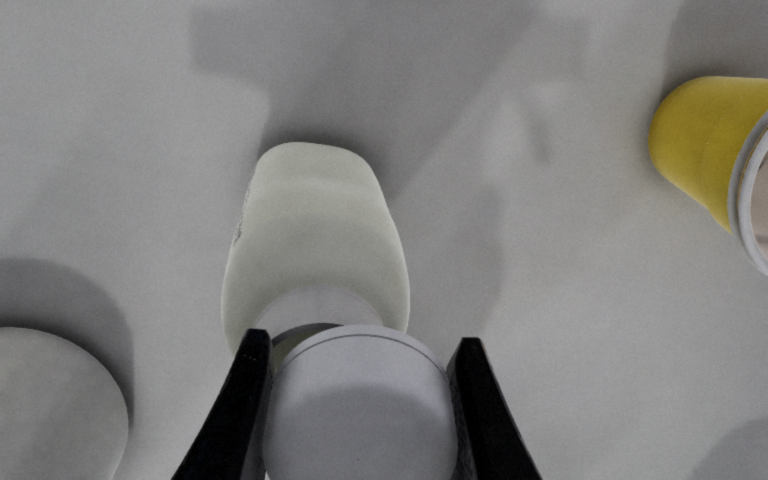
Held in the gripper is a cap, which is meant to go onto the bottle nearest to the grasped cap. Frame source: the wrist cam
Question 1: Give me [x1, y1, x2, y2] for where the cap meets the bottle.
[110, 100, 490, 480]
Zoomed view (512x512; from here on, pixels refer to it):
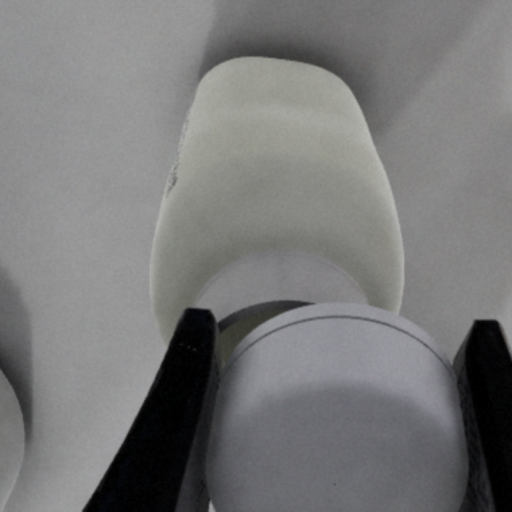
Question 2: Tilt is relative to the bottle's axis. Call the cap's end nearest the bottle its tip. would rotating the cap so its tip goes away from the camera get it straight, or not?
yes
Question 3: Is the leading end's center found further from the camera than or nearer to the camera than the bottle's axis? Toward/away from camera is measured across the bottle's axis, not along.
further
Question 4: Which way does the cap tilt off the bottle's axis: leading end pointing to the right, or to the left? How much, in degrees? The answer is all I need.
5.3° right
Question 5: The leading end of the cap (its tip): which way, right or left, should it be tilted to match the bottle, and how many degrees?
Left, 5.3°
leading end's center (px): (338, 404)
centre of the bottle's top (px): (283, 390)
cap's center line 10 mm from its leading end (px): (337, 447)
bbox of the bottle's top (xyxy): [181, 300, 383, 474]
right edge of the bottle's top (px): (384, 379)
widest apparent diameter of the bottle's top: 203 px
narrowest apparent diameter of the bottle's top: 174 px
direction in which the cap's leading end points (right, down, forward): [-0.03, -0.44, 0.90]
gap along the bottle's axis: 4.5 mm
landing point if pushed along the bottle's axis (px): (336, 388)
